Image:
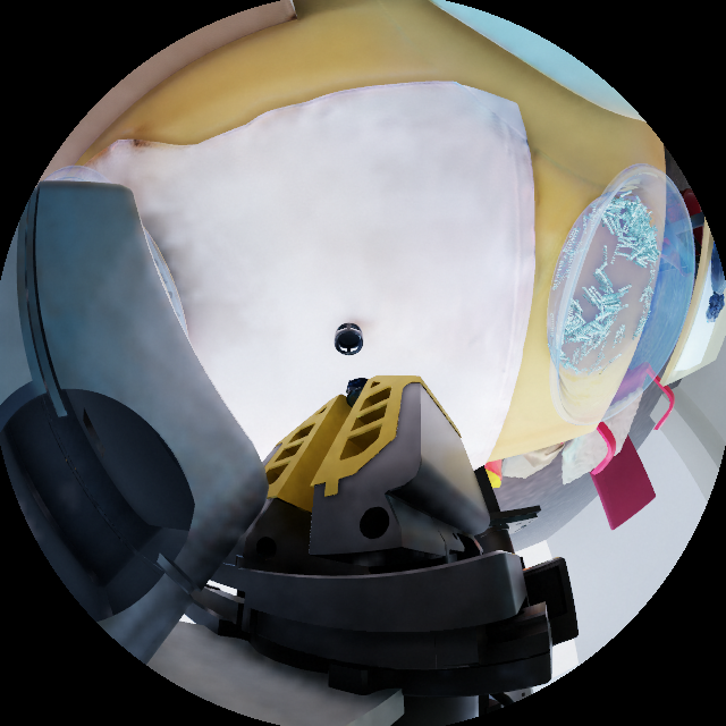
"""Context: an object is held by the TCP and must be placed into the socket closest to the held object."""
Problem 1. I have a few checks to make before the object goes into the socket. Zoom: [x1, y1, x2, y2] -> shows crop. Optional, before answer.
[300, 290, 420, 410]
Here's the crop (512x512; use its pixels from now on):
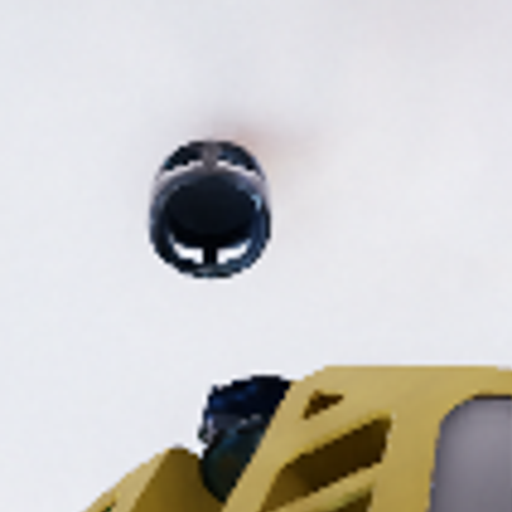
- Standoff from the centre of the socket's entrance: 34.0 mm
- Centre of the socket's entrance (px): (209,228)
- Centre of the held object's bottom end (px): (264,420)
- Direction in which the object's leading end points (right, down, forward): [0.00, -0.63, 0.78]

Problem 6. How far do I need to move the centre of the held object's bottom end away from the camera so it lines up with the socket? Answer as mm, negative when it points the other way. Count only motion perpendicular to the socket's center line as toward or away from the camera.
-3.5

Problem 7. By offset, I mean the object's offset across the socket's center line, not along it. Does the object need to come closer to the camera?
Yes.
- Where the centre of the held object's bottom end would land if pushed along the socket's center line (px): (259,252)
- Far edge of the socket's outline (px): (210,273)
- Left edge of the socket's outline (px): (157,228)
